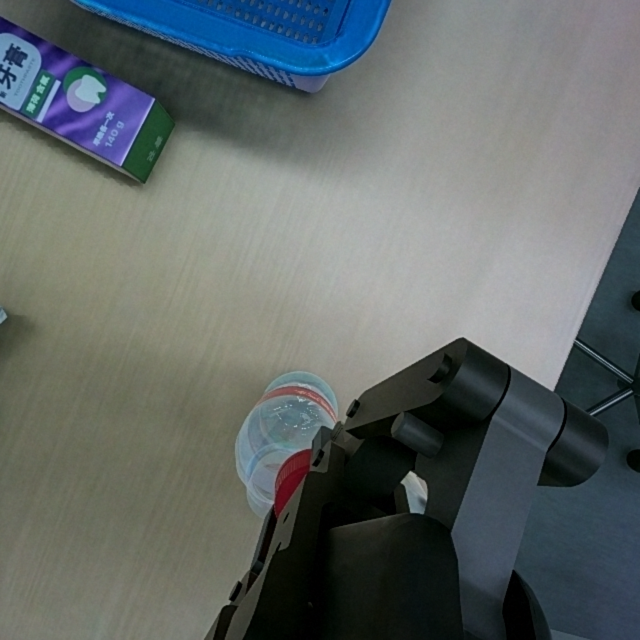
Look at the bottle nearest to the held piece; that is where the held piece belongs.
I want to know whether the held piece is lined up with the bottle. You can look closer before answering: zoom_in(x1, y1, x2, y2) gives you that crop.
zoom_in(200, 310, 470, 580)
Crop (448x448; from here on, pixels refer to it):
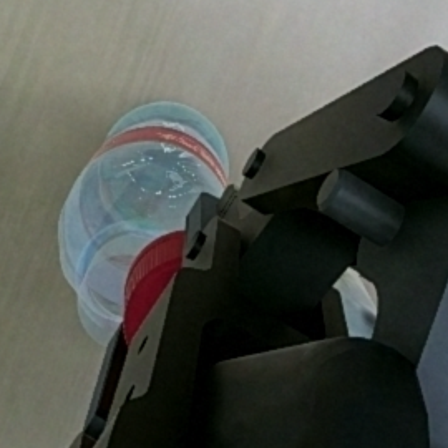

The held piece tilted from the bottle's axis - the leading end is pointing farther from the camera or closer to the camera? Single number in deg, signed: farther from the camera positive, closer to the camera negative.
-1

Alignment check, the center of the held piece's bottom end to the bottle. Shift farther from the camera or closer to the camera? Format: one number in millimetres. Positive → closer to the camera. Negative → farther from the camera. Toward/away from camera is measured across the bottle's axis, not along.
-13

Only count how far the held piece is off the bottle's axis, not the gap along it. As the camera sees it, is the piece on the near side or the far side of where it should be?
the near side

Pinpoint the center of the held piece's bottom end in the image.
(188, 291)

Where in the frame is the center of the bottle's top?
(132, 279)

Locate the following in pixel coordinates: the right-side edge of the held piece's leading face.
(251, 300)

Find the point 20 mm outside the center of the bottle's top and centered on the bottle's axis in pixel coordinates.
(123, 313)

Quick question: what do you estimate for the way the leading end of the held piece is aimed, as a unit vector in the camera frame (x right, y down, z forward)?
[-0.06, -0.06, 1.00]

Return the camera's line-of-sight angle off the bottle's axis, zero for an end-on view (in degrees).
23 deg

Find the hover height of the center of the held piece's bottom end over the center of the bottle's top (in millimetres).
31 mm

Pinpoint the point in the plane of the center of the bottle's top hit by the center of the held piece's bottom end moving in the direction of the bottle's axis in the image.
(192, 243)
